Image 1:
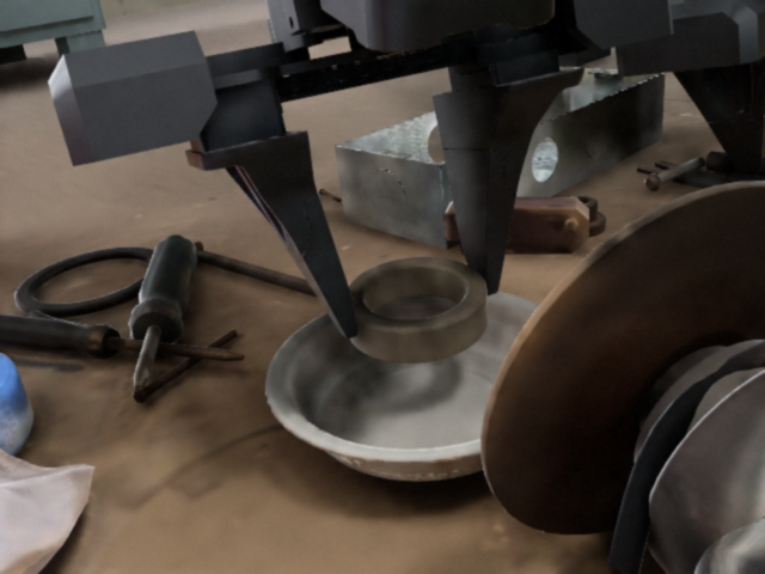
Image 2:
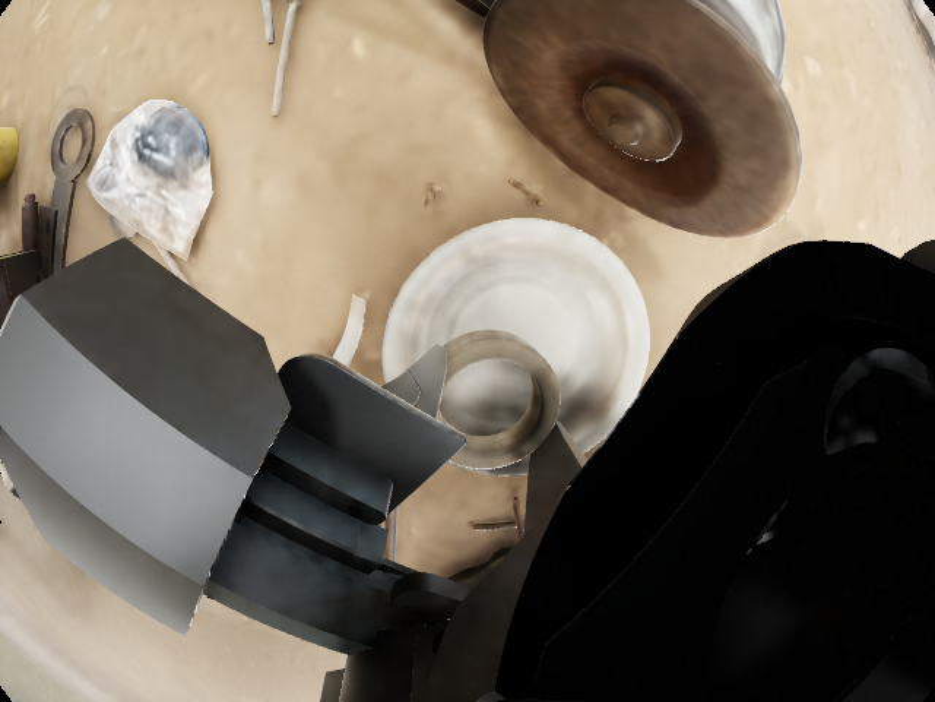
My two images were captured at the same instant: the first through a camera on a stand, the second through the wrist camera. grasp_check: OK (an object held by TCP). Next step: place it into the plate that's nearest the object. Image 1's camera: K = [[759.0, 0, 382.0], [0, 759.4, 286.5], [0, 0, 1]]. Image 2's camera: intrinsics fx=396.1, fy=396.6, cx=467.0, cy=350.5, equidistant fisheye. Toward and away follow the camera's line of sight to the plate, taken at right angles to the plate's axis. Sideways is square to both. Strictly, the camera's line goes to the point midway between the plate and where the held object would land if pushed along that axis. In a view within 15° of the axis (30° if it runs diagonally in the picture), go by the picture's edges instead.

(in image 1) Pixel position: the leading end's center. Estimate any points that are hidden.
(417, 323)

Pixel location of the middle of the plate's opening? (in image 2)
(525, 363)

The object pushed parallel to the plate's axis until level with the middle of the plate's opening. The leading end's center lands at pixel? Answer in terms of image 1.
(418, 329)

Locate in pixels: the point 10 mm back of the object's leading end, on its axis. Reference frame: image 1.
(415, 299)

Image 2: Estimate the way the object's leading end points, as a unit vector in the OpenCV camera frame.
[-0.14, -0.31, 0.94]

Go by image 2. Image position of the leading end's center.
(485, 393)

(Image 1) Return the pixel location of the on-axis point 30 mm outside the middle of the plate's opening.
(414, 274)

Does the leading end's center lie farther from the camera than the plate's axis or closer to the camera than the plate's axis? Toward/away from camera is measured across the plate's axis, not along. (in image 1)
farther

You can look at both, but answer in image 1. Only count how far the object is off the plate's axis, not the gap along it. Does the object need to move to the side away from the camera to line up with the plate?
No

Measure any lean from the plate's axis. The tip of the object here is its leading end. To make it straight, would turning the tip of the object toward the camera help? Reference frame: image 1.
Yes

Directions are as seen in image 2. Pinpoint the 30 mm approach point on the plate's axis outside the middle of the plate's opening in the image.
(545, 401)

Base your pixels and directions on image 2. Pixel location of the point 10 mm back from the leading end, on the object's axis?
(490, 405)

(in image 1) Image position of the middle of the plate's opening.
(422, 356)

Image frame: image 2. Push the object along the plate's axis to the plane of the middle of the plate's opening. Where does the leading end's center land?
(484, 390)

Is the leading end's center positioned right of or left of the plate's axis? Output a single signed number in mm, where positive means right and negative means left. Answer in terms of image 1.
-1

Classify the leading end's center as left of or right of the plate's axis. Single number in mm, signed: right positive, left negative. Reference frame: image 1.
-1
